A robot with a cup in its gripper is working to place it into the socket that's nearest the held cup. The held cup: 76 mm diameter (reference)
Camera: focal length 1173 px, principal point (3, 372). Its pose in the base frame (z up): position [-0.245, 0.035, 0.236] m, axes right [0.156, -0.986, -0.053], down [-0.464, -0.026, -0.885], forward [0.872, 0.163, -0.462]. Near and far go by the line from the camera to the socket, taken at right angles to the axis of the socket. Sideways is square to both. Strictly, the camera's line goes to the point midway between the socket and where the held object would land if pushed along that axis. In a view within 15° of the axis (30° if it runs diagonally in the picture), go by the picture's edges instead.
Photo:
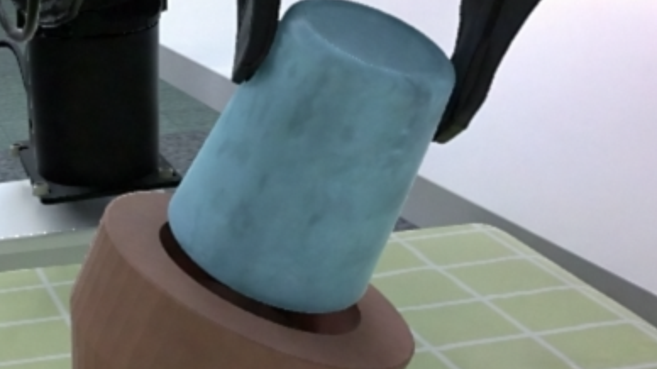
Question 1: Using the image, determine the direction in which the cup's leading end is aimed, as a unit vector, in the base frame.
[0.20, 0.35, -0.92]
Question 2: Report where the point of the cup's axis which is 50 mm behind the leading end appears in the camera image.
(329, 125)
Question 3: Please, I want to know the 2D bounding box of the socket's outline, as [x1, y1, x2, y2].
[159, 217, 360, 334]
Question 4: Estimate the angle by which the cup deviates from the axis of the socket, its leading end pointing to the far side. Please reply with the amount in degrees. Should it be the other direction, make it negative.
+12
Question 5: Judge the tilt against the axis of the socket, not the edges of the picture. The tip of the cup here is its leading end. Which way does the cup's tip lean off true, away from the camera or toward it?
Away
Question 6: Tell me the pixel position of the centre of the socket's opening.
(260, 273)
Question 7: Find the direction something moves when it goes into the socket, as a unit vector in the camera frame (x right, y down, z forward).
[-0.33, 0.81, 0.49]
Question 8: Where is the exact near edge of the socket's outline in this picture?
(241, 309)
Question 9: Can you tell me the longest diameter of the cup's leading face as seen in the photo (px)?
214 px
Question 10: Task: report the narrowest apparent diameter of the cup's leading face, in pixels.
107 px
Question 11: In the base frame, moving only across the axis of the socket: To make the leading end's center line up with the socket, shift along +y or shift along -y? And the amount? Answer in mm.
-y, 0.6 mm
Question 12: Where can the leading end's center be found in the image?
(267, 243)
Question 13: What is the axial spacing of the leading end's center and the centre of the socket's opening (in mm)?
8.1 mm
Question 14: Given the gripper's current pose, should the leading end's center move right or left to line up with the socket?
right
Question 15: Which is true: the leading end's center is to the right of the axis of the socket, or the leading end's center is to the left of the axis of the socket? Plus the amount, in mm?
left, 2.4 mm
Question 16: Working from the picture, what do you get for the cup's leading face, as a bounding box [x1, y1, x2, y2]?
[168, 181, 366, 314]
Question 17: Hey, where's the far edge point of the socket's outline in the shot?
(275, 242)
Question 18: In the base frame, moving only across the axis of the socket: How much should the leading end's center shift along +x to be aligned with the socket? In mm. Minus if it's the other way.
-8.7
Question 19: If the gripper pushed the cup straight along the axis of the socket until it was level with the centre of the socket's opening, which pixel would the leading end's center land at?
(257, 263)
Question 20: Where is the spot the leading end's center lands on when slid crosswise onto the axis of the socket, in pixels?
(270, 253)
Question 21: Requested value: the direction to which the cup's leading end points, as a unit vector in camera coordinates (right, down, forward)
[-0.26, 0.71, 0.65]
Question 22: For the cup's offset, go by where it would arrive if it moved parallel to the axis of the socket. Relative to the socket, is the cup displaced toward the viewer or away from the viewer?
Away from the viewer
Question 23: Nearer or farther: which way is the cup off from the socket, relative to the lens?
Farther
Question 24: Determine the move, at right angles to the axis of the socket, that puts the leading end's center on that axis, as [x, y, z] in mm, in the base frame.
[-8.7, -0.6, -0.2]
